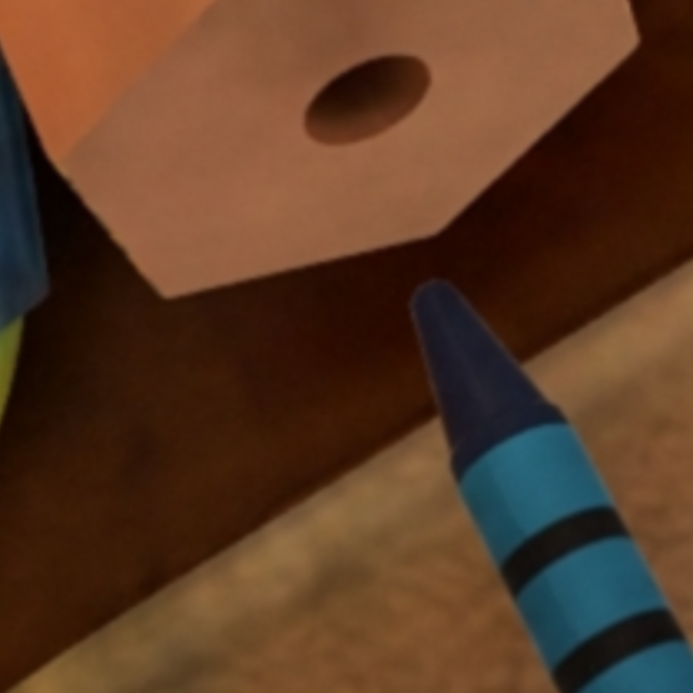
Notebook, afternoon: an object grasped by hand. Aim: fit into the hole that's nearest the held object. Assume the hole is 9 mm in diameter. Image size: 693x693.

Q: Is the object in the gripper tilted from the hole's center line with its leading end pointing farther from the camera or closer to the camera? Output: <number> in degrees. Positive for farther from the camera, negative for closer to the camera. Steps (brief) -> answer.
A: If it were straight, the object would be seen about 64° from end-on
It's seen about 65° from end-on
Its tail end leans 65 - 64 = 1° farther from the camera, so its leading end points closer to the camera
Answer: -1

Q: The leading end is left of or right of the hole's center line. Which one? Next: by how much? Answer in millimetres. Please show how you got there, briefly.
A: Leading end at [427, 287], hole at [367, 100]
Gap along the axis ≈ 13.6 mm
Pushed straight in, it lands at [338, 118]
Its miss has a component of 34.1 px left
Scale that way ≈ 15.61 px/mm
Offset = 34.1 / 15.61 = 2.2 mm
Answer: left, 2.2 mm

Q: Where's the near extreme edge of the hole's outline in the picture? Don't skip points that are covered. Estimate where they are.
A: [350, 67]

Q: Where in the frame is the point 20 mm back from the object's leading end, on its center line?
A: [575, 575]

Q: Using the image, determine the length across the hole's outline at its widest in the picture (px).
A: 139 px

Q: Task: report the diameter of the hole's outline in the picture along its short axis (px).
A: 71 px

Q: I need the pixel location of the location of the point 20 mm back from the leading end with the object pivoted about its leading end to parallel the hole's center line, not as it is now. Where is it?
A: [576, 572]
